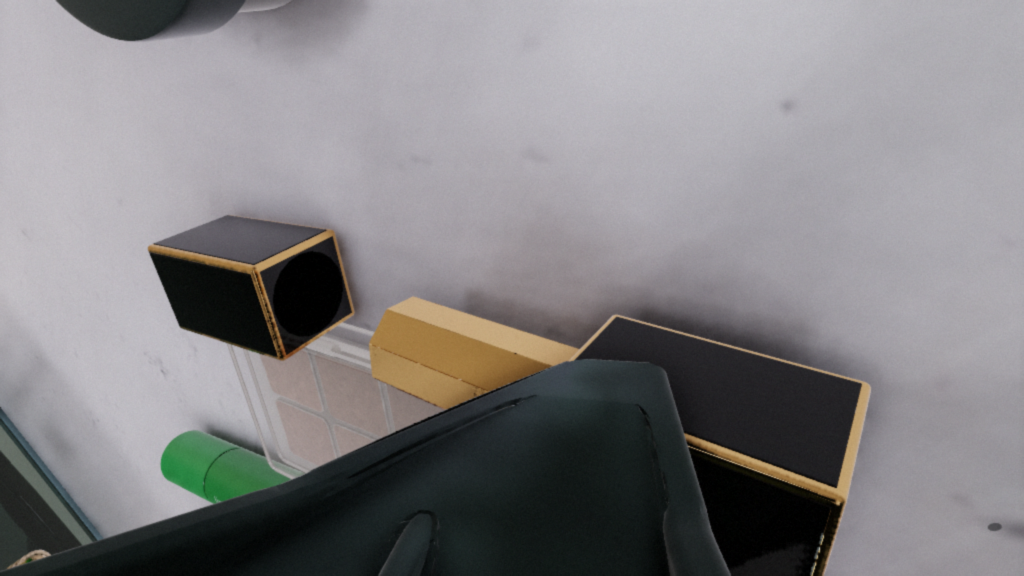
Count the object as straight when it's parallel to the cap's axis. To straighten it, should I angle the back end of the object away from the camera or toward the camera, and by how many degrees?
Away from the camera, 1.6 degrees
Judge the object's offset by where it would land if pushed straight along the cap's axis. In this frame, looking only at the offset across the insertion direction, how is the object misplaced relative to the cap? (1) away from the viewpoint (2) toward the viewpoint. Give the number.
2
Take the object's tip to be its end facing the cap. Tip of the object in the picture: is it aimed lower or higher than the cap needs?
higher
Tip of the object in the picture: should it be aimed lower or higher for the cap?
lower
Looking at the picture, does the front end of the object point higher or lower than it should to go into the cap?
higher
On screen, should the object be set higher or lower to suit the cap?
higher
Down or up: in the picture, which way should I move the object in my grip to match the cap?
up
